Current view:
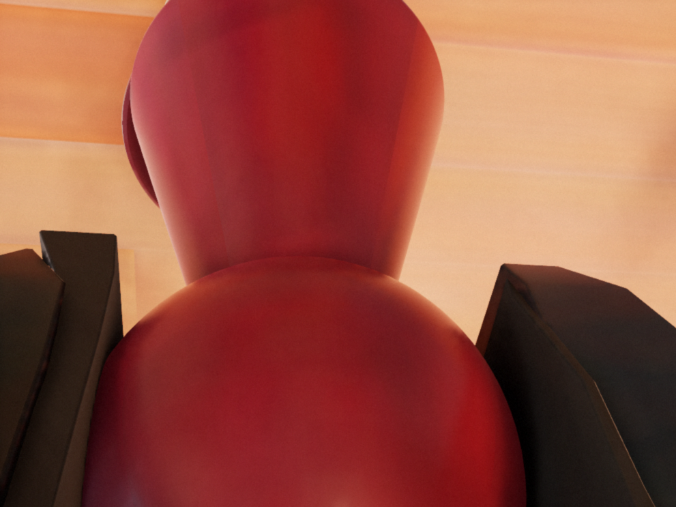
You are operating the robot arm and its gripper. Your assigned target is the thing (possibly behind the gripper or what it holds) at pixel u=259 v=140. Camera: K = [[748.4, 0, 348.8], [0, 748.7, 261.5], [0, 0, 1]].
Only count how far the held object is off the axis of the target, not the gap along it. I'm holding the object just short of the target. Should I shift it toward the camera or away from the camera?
I should shift it away from the camera.

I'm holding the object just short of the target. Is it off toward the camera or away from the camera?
It's off toward the camera.

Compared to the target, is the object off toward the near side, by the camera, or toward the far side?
Toward the near side, 11.3 mm.

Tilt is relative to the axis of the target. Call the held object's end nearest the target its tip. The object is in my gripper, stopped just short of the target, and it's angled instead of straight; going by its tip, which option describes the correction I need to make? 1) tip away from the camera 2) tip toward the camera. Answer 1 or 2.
1

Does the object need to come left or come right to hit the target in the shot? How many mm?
Left, 4.3 mm

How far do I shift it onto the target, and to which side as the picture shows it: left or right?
4.3 mm to the left

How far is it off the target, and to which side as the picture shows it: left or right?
4.3 mm to the right
